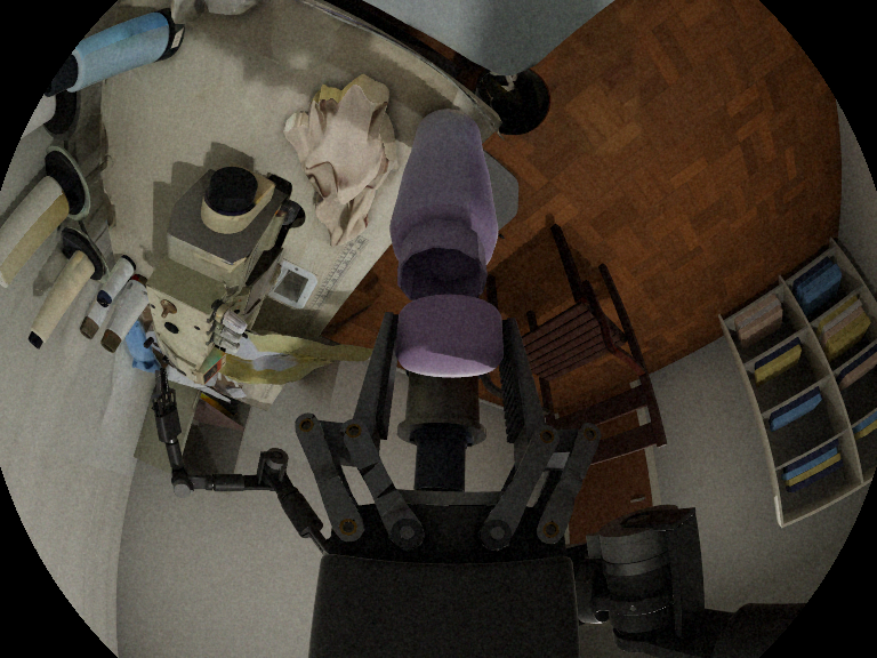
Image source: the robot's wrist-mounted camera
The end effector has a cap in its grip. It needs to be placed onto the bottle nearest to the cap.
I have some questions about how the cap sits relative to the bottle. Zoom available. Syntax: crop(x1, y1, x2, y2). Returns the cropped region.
crop(350, 210, 540, 400)
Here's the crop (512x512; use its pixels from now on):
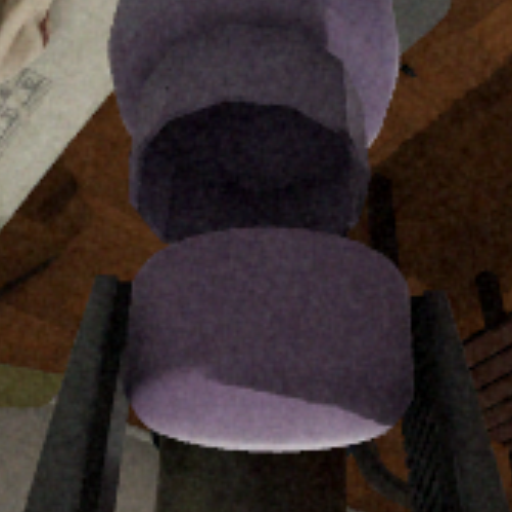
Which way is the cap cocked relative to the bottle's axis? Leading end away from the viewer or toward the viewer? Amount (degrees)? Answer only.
14 degrees toward
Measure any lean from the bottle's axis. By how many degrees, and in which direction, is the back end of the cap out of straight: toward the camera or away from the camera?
14°, away from the camera
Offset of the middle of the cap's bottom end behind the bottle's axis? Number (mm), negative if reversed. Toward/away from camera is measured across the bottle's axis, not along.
13
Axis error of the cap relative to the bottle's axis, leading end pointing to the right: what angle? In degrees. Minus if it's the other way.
-1
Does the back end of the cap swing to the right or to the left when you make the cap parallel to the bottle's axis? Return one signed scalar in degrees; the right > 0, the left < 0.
-1
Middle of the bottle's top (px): [247, 189]
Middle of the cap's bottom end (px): [270, 291]
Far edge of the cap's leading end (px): [266, 341]
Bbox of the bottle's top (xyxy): [129, 95, 368, 267]
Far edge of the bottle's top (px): [246, 268]
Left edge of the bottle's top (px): [126, 187]
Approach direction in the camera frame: [0.04, -0.80, 0.59]
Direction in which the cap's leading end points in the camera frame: [0.03, -0.92, 0.38]
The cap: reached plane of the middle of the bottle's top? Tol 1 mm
No
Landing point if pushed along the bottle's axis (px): [271, 232]
